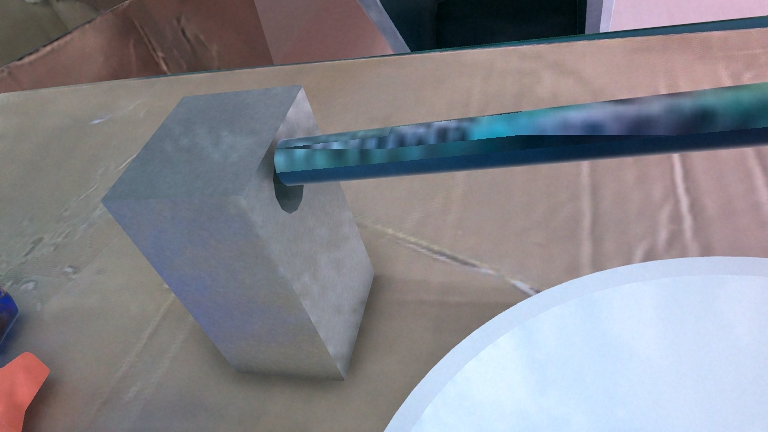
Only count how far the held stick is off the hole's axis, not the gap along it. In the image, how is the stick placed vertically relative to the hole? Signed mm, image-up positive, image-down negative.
+4.3 mm
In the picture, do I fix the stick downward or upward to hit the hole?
Fix it downward in the picture.
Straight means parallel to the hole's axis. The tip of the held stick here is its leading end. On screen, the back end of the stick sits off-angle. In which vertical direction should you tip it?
Down
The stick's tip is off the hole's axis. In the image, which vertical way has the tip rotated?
Down
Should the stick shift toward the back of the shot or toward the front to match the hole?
Toward the back
